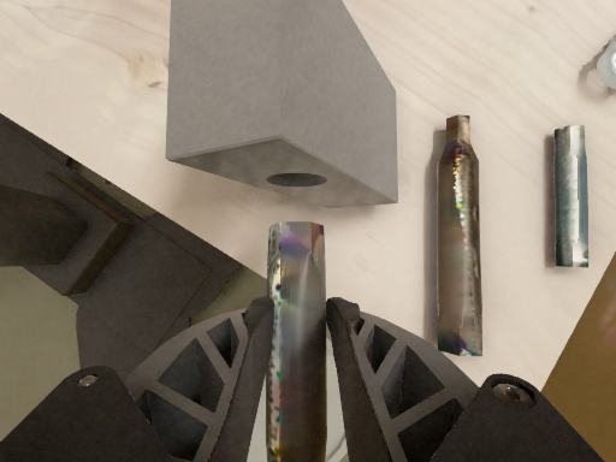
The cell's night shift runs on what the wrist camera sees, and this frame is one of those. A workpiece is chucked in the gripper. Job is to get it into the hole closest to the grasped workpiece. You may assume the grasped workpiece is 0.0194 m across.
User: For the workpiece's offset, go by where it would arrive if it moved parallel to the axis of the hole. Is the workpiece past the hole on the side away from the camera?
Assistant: No

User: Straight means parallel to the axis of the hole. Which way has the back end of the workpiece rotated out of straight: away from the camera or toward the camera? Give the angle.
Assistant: Toward the camera, 3°

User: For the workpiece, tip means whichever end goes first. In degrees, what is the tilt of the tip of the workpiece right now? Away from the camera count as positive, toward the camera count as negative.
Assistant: +3°

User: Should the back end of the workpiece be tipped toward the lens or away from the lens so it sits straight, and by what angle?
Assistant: Away from the lens, 3°
